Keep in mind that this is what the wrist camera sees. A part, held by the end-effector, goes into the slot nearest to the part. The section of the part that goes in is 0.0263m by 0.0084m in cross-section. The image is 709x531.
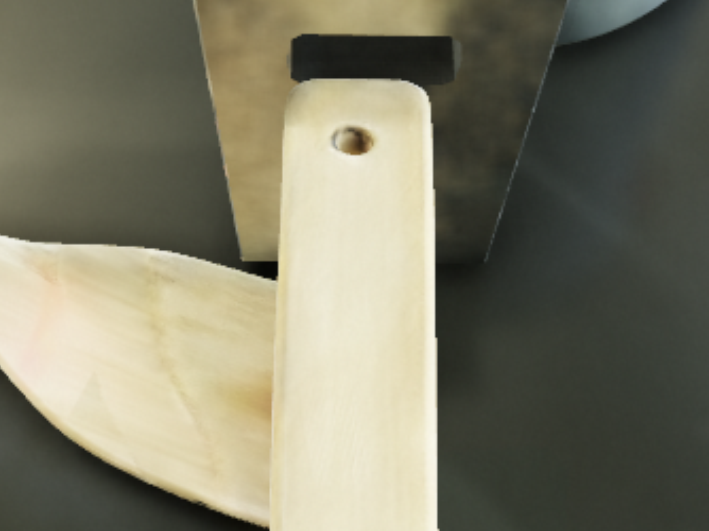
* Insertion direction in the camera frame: [-0.01, -0.96, 0.27]
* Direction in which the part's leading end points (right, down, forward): [0.00, -0.89, 0.45]
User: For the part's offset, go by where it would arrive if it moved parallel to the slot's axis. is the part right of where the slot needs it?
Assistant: no
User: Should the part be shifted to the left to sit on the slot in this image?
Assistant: No
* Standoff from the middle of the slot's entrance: 2.2 mm
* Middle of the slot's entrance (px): (374, 61)
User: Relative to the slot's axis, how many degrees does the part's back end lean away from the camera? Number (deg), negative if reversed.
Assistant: -11.2
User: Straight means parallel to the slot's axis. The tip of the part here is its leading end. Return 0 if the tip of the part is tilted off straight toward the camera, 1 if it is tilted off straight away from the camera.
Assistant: 1
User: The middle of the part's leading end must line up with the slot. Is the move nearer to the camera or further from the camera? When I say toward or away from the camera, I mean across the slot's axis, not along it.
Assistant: Nearer
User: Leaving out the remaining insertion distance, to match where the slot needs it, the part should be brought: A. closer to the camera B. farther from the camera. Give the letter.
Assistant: A
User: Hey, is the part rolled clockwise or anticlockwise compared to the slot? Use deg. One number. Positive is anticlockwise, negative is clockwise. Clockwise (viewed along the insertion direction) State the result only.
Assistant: 0.9
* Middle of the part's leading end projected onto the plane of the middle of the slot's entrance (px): (357, 80)
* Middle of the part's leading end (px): (357, 90)
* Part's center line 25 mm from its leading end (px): (357, 194)
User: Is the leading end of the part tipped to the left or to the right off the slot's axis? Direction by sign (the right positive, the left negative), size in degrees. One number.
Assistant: 0.5
